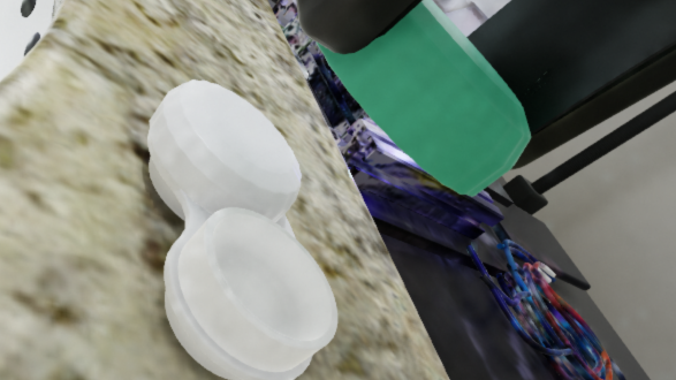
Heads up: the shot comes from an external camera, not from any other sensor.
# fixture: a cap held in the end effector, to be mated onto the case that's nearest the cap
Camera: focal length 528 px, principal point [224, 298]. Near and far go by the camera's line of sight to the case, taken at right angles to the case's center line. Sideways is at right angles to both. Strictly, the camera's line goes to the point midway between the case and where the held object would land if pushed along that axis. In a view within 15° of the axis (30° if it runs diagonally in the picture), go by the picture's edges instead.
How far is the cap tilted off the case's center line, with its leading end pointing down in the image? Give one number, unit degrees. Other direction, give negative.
-1

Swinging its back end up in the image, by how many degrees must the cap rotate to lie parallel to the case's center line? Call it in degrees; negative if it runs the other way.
1

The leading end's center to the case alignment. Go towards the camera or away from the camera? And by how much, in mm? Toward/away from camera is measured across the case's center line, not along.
6 mm towards
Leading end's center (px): [396, 104]
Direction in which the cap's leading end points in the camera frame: [-0.60, 0.54, 0.59]
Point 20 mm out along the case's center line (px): [371, 187]
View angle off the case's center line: 59 degrees
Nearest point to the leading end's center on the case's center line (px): [420, 144]
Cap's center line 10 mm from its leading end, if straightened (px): [460, 41]
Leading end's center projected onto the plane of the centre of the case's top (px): [264, 234]
